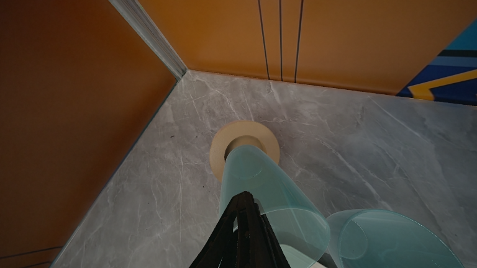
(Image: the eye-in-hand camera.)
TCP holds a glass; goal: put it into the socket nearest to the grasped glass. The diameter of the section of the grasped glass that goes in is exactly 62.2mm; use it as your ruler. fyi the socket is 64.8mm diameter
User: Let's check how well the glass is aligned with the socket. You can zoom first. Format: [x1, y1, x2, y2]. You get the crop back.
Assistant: [160, 100, 300, 240]
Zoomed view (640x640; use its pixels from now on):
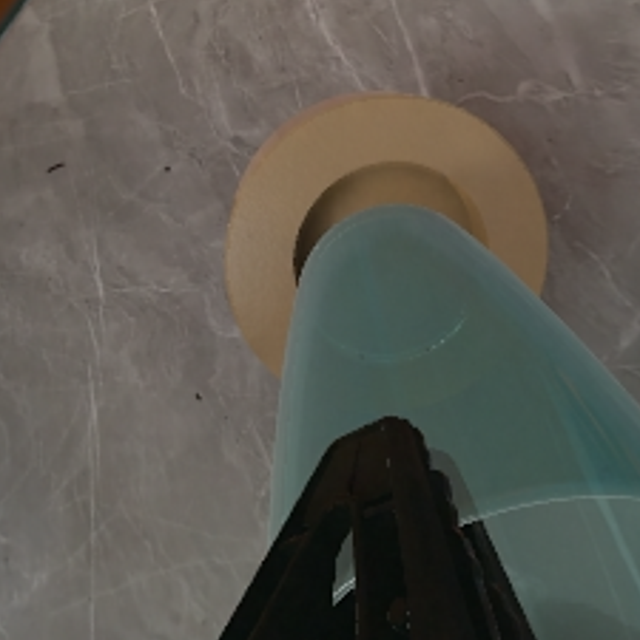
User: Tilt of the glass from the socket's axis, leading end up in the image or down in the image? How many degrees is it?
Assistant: Up, 12 degrees
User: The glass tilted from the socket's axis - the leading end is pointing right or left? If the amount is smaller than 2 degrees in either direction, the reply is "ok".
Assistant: ok
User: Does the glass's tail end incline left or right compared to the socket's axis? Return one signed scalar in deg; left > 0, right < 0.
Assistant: 1
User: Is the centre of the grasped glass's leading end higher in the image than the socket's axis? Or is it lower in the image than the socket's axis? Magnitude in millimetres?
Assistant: Lower, 5.3 mm
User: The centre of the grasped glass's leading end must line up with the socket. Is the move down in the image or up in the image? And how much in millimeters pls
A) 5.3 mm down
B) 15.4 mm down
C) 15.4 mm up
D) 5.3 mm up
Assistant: D
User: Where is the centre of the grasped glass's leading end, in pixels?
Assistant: [389, 283]
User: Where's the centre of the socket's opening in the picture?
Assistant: [393, 259]
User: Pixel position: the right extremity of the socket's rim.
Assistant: [488, 255]
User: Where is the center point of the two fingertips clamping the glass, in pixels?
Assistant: [385, 454]
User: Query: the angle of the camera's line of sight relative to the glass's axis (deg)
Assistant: 33 degrees
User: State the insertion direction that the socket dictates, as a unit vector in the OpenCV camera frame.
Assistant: [-0.15, -0.14, 0.98]
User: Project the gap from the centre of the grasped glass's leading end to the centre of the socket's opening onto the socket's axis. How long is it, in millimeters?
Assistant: Can't tell exactly at this size: roughly 0 to 18 mm. A closer look would settle it.
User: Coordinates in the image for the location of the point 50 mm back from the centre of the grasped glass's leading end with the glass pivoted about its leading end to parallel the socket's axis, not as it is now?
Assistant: [432, 353]
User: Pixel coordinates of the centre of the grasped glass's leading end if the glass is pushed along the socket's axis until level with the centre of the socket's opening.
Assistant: [384, 275]
